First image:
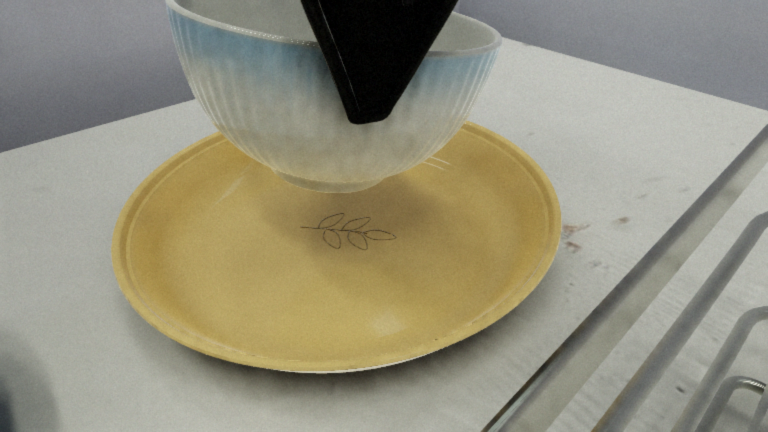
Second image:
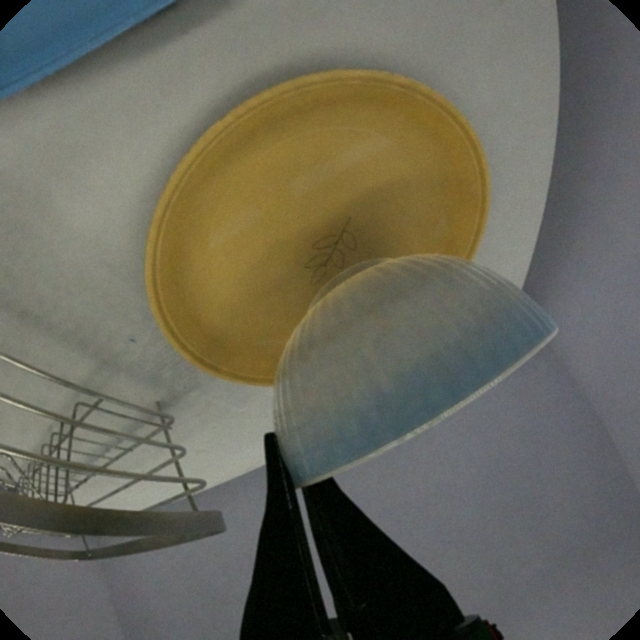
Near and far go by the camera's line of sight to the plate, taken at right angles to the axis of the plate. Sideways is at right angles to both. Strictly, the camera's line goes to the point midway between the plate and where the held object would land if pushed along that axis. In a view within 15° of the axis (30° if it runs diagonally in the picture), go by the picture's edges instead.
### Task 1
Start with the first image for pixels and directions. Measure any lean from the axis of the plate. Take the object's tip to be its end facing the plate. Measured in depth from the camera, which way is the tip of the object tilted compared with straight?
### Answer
Toward the camera
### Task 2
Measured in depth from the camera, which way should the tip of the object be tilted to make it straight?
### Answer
Away from the camera
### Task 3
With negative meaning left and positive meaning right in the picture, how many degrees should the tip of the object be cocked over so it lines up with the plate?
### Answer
9.6°
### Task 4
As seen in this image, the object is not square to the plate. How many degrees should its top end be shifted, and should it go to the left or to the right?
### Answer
9.6 degrees, to the left
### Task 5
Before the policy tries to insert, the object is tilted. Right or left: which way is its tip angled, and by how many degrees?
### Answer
Left, 9.6 degrees
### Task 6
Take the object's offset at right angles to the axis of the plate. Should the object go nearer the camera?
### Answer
No
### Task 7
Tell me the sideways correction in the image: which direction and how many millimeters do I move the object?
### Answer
Right, 4.1 mm
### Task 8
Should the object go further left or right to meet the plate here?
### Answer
right
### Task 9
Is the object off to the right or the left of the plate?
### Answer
It's off to the left.
